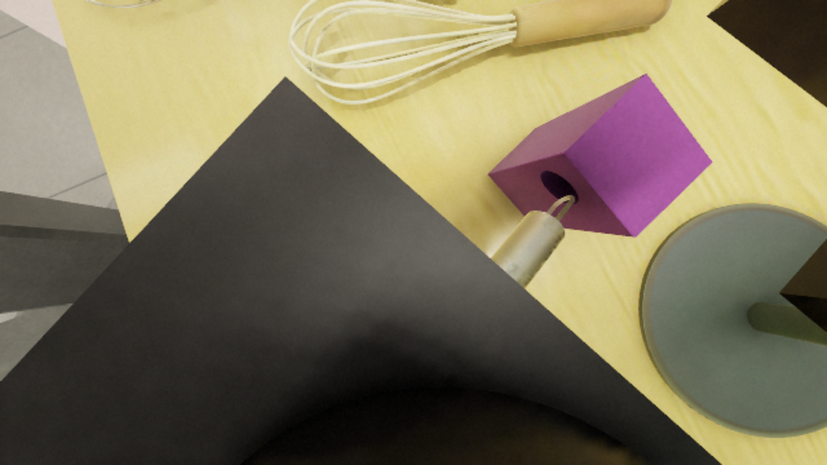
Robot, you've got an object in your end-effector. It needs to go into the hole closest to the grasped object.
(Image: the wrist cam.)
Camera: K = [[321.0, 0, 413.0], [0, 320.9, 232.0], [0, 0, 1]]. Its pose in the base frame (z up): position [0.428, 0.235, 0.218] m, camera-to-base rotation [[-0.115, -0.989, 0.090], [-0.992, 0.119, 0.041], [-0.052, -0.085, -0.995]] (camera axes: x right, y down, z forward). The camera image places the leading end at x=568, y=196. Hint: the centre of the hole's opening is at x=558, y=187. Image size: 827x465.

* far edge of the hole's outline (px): x=552, y=194
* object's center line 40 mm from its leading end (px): x=516, y=261
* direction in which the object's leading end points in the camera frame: [0.66, -0.70, 0.28]
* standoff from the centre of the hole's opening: 0.16 cm
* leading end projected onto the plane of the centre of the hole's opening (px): x=571, y=193
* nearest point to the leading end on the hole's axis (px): x=556, y=190

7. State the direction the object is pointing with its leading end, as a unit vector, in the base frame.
[0.64, -0.73, -0.25]

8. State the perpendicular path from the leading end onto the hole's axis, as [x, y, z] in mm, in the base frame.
[4.1, 3.1, -4.5]

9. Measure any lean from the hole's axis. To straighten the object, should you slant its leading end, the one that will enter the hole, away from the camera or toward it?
toward
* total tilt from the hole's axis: 15°
